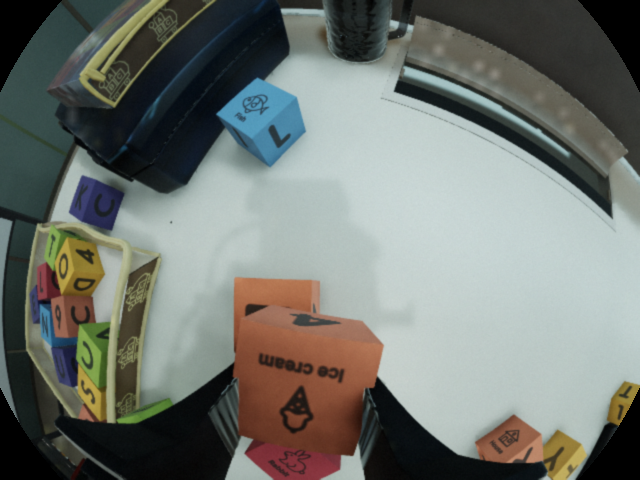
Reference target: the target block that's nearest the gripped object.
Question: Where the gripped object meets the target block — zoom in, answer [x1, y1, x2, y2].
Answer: [190, 210, 430, 450]
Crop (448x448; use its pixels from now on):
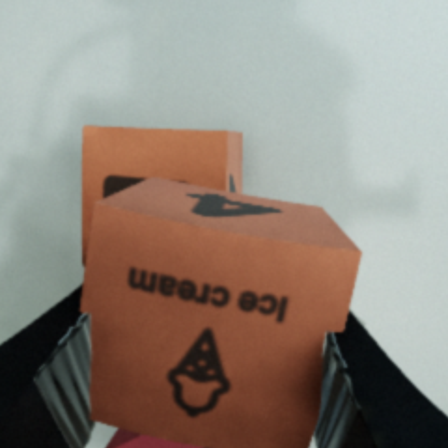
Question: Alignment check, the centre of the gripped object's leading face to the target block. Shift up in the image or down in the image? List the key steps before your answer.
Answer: Leading end at (222, 273), target block at (150, 203)
Gap along the axis ≈ 12.6 mm
Pushed straight on, it lands at (227, 262)
Its miss has a component of 54.8 px down in the image
Scale that way ≈ 3.02 px/mm
Offset = 54.8 / 3.02 = 18.1 mm
Answer: Up
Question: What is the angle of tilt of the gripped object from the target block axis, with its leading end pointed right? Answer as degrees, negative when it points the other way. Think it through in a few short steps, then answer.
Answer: Leading end at (222, 273)
30 mm back along its center line: (212, 313)
If it were straight, that would be at (203, 311)
The difference has a component of 9.8 px right
At about 4.4 px/mm, that's 9.8 / 4.4 = 2.2 mm
Its tail end leans asin(2.2 / 30) = 4° that way, so its leading end points left
Answer: -4
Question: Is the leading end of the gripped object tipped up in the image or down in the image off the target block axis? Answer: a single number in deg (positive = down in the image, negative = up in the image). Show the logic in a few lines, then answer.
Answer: Leading end at (222, 273)
30 mm back along its center line: (212, 313)
If it were straight, that would be at (203, 311)
The difference has a component of 2.0 px down in the image
At about 3.92 px/mm, that's 2.0 / 3.92 = 0.5 mm
Its tail end leans asin(0.5 / 30) = 1° that way, so its leading end points up in the image
Answer: -1
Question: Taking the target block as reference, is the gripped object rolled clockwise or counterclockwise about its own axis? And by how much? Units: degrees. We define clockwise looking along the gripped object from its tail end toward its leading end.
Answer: Clockwise, 10°
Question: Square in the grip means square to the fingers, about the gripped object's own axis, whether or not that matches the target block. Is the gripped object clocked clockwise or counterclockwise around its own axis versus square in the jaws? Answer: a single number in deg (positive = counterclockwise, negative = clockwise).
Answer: -8
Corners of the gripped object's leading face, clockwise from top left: (152, 176), (322, 206), (289, 358), (128, 327)
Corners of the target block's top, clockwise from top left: (81, 124), (227, 128), (226, 282), (81, 267)
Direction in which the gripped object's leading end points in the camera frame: [0.02, 0.16, 0.99]
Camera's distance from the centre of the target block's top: 14.9 cm
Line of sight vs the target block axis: 19°
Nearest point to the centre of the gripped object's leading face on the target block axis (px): (137, 209)
